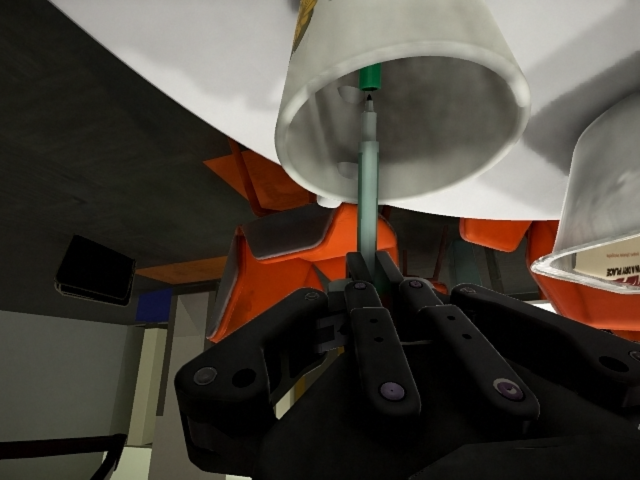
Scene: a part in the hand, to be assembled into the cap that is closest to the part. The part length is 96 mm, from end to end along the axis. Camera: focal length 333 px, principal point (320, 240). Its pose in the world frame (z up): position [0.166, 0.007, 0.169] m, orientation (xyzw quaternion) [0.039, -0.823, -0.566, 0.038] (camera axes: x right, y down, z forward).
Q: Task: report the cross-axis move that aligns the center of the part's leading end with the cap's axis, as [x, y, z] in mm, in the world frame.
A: [-0.5, 1.4, -0.9]
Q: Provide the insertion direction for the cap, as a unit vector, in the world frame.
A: [0.05, -0.53, -0.84]
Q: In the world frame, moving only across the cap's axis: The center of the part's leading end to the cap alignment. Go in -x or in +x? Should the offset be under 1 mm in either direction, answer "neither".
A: neither
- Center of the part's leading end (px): (369, 94)
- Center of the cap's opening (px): (369, 89)
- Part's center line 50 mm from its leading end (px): (367, 202)
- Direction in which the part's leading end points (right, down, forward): [-0.01, -0.98, -0.20]
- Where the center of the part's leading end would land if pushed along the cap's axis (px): (369, 88)
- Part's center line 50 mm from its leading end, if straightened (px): (366, 202)
